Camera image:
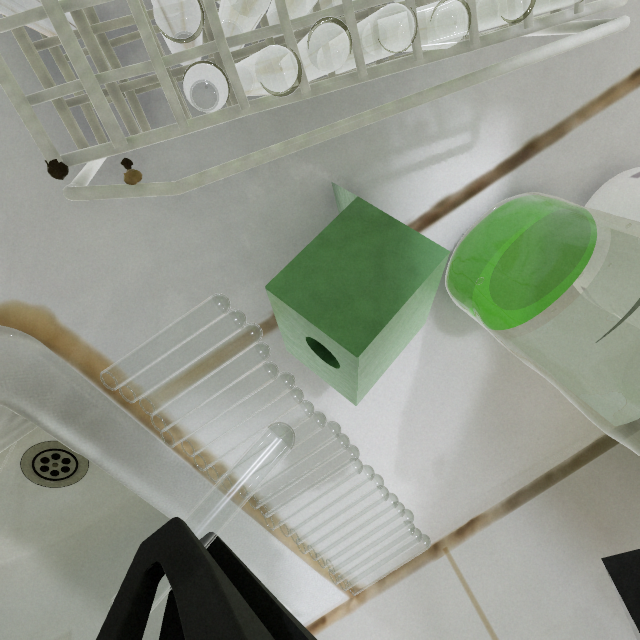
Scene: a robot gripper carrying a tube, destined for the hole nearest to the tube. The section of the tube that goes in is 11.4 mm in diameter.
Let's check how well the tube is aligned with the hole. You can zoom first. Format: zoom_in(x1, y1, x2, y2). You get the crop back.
zoom_in(180, 260, 470, 550)
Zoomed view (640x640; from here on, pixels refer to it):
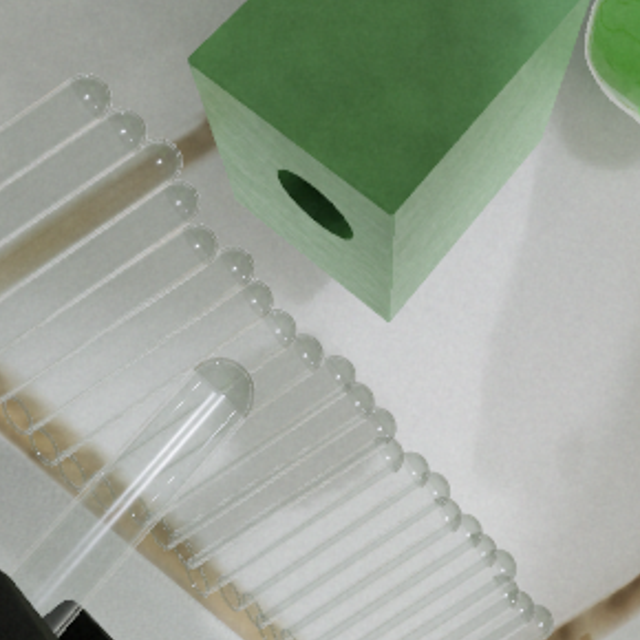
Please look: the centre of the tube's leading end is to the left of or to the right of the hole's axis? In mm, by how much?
8.9 mm right
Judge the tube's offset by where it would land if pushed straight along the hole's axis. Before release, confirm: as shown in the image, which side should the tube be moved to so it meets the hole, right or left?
Left
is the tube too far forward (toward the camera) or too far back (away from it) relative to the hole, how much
too far forward, 6.2 mm
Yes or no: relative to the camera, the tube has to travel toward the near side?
No
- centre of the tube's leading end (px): [244, 366]
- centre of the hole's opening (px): [314, 204]
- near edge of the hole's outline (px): [322, 193]
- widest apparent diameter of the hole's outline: 100 px
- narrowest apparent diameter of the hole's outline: 25 px
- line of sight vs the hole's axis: 75 deg
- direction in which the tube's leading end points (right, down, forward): [0.66, -0.69, 0.31]
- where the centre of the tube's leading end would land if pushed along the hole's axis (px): [360, 233]
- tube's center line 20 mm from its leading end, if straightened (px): [154, 468]
